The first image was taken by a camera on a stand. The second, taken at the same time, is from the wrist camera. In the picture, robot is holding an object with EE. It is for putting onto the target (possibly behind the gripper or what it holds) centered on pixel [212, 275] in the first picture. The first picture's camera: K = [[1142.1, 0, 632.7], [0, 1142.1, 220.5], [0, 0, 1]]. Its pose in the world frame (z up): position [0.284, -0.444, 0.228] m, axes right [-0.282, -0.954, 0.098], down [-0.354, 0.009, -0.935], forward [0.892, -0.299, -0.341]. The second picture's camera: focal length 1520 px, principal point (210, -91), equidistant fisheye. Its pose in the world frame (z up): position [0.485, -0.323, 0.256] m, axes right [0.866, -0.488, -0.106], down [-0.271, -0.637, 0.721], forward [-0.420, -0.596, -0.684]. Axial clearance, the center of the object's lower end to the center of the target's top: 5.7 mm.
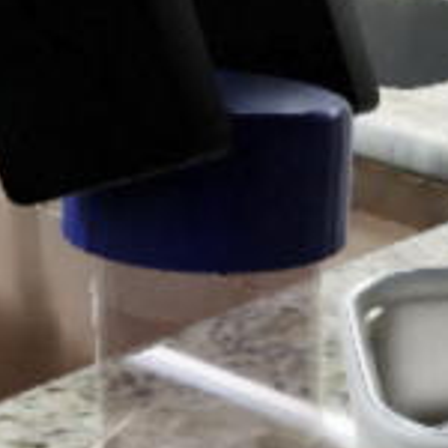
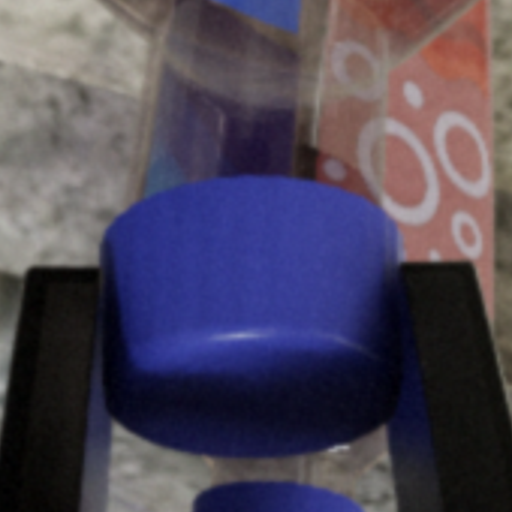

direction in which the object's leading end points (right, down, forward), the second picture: [0.00, -0.74, 0.67]
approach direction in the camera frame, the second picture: [0.11, -0.72, 0.68]
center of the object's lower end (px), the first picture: (210, 231)
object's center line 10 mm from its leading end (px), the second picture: (253, 344)
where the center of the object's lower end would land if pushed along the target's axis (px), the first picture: (211, 276)
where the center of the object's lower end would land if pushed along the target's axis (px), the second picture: (257, 209)
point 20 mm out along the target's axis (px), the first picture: (207, 111)
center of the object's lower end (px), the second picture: (252, 256)
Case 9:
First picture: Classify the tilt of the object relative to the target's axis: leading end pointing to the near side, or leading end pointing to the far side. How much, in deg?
4° to the near side
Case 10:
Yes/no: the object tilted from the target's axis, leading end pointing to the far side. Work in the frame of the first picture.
no
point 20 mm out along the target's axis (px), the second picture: (241, 382)
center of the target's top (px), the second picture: (259, 209)
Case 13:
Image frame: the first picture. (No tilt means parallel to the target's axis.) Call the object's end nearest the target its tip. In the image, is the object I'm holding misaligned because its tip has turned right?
No
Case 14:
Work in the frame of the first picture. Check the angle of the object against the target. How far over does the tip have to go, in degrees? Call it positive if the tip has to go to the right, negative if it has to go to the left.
+4°
